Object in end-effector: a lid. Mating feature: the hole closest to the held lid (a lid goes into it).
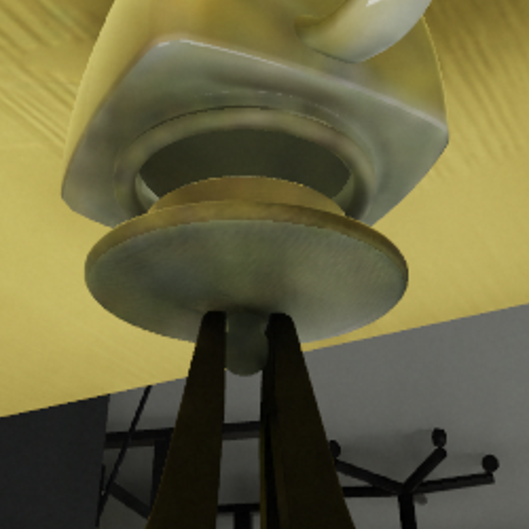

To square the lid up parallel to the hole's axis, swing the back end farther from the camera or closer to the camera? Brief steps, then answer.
Leading end at (246, 226)
20 mm back along its center line: (244, 333)
If it were straight, that would be at (245, 330)
The difference has a component of 3.8 px farther from the camera
At about 2.57 px/mm, that's 3.8 / 2.57 = 1.5 mm
Its back end leans asin(1.5 / 20) = 4° that way, so its leading end points closer to the camera
=> Closer
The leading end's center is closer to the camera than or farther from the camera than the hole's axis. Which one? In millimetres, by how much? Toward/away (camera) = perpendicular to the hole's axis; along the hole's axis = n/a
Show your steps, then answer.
Leading end at (246, 226), hole at (243, 200)
Gap along the axis ≈ 4.5 mm
Pushed straight in, it lands at (246, 205)
Its miss has a component of 5.2 px farther from the camera
Scale that way ≈ 3.01 px/mm
Offset = 5.2 / 3.01 = 1.7 mm
=> 1.7 mm farther
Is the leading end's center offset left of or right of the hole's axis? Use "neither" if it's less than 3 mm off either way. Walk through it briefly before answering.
Leading end at (246, 226), hole at (243, 200)
Gap along the axis ≈ 4.5 mm
Pushed straight in, it lands at (246, 205)
Its miss has a component of 2.2 px right
Scale that way ≈ 5.43 px/mm
Offset = 2.2 / 5.43 = 0.4 mm
=> neither
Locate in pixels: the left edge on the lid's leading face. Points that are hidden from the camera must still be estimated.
(145, 225)
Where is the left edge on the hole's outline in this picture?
(131, 200)
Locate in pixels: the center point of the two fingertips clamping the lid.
(245, 322)
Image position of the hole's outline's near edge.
(243, 130)
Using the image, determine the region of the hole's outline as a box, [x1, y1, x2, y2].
[131, 130, 355, 256]
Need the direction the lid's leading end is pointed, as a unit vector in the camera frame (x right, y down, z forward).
[0.02, -0.82, 0.57]
